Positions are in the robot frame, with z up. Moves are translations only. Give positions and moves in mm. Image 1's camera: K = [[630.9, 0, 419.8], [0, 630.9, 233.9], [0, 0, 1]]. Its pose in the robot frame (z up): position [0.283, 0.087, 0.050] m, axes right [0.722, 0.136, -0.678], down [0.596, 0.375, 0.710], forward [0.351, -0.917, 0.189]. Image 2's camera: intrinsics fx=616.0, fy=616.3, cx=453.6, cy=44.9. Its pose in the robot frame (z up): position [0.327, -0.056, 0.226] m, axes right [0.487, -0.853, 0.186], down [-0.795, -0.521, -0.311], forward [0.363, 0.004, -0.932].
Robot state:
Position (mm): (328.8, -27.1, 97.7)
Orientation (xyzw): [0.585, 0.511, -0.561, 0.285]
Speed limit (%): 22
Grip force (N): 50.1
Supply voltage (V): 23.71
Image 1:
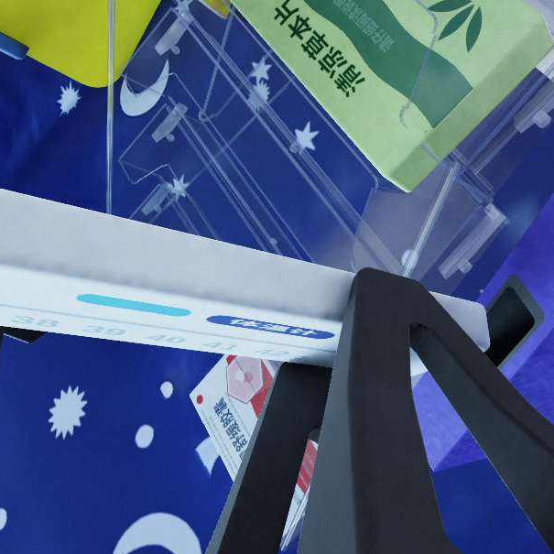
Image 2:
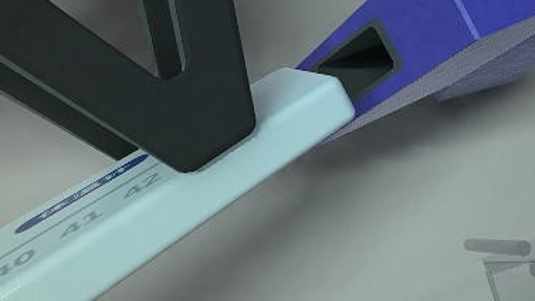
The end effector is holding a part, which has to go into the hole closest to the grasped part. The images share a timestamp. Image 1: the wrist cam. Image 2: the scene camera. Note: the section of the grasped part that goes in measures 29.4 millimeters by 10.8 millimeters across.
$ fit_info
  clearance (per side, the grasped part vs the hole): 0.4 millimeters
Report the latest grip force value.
50.1 N
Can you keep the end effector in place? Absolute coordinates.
(328.8, -27.1, 97.7)
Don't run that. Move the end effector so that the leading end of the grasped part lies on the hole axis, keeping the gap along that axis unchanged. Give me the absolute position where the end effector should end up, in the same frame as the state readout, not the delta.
(329.4, -25.3, 96.8)
